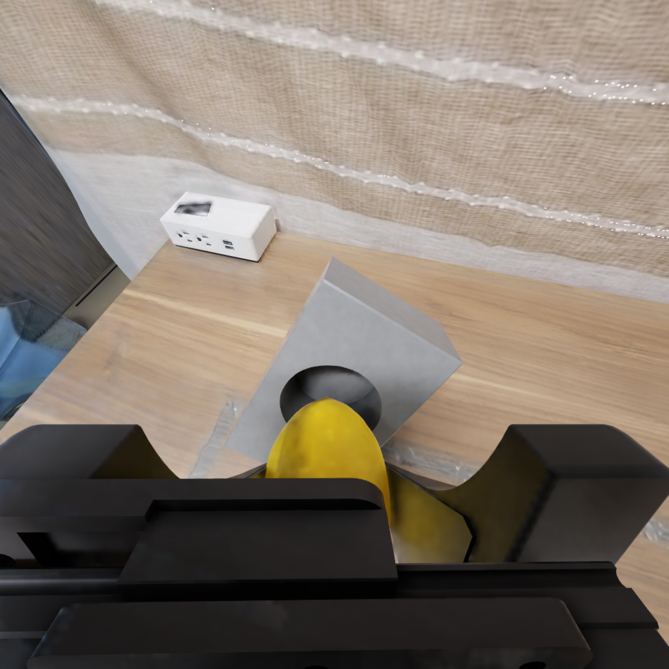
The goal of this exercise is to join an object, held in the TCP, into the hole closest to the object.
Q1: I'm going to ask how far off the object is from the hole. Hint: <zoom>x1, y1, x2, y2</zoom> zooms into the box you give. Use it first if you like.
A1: <zoom>190, 270, 440, 520</zoom>
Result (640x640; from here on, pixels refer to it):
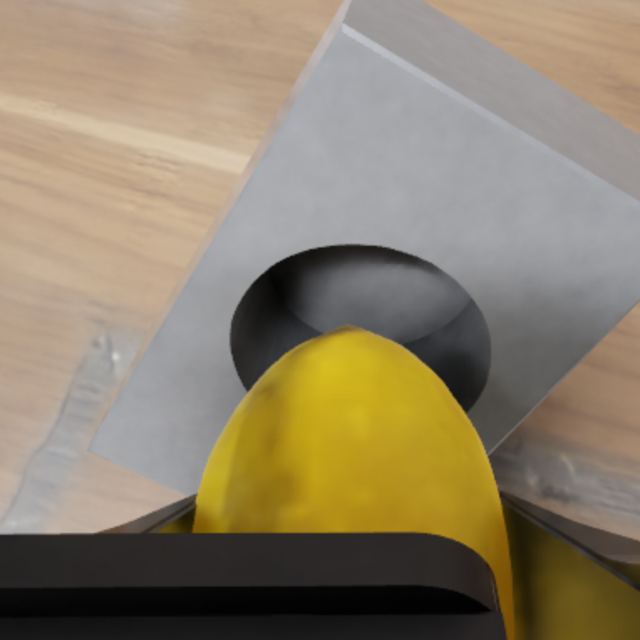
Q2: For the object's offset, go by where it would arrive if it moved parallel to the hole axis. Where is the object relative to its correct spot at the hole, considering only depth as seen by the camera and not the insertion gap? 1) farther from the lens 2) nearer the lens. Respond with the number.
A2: 2
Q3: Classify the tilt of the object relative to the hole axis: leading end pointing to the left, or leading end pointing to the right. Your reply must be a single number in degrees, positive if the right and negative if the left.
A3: -8
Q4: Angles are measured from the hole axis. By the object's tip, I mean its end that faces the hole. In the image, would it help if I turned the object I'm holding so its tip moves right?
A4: Yes
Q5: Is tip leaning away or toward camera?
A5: toward
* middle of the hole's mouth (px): (359, 354)
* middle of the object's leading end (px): (347, 326)
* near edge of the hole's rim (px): (376, 244)
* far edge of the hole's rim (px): (345, 448)
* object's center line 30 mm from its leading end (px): (347, 462)
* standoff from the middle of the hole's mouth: 3 mm
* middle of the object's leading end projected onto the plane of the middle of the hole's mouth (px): (348, 319)
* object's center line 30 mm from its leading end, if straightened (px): (331, 427)
